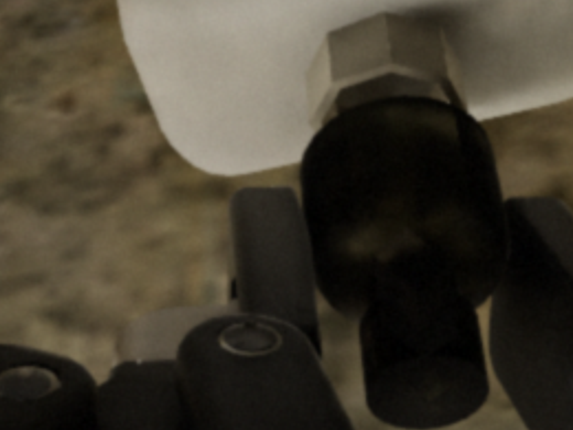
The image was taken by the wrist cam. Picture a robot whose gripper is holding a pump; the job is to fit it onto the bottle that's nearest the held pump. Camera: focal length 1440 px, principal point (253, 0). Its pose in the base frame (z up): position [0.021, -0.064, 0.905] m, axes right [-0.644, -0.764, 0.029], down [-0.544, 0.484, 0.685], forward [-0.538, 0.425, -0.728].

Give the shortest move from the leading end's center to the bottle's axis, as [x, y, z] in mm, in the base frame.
[-1.5, 1.1, 0.0]
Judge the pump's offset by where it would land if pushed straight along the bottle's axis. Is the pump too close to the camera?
Yes.
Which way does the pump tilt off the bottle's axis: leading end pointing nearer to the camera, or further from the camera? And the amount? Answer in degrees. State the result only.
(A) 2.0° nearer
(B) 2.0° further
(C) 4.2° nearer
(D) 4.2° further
A
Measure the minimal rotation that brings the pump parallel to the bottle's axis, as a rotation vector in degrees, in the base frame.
[1, 2, 0]
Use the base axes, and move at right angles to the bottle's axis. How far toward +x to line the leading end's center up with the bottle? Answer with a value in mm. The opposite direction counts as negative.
-1.5
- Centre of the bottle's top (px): (388, 119)
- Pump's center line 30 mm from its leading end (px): (427, 393)
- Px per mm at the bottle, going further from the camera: 5.3
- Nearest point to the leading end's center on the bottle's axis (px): (396, 176)
